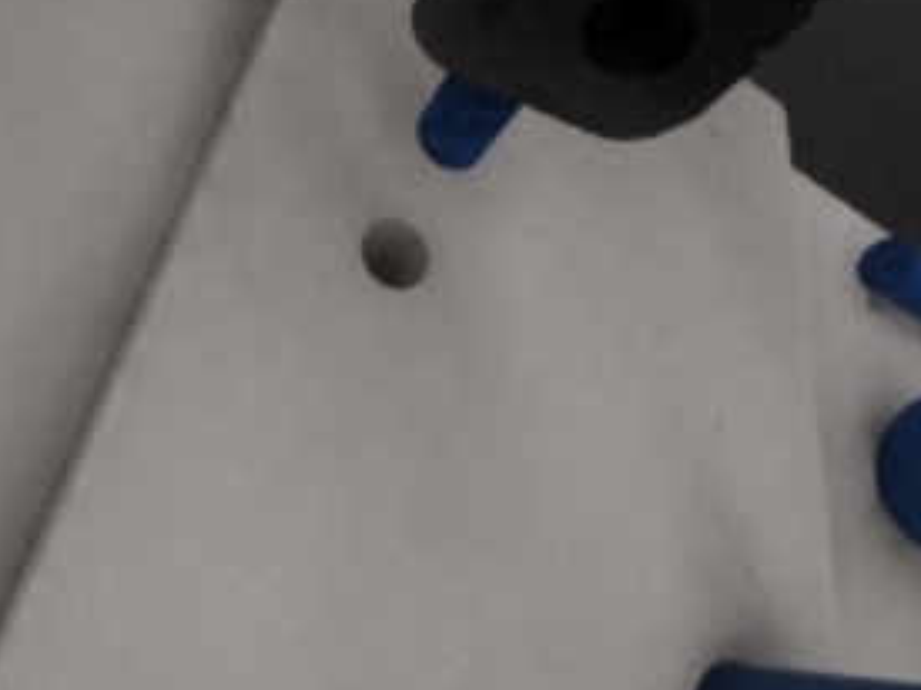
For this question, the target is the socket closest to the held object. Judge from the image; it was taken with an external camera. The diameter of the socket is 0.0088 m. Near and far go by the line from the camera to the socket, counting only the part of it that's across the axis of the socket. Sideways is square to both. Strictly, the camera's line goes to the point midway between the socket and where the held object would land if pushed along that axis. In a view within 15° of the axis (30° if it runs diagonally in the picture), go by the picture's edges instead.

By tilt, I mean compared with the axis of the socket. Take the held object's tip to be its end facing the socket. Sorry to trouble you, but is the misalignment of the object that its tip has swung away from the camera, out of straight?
Yes
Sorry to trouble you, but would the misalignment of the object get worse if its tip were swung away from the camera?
Yes
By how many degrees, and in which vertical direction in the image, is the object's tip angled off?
8° down
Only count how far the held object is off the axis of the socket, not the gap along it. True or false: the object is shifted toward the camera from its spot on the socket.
False
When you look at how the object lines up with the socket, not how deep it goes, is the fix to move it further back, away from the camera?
No
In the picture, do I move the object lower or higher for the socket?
Move it lower in the picture.
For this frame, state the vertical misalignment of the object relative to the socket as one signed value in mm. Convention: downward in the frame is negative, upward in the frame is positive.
+6 mm
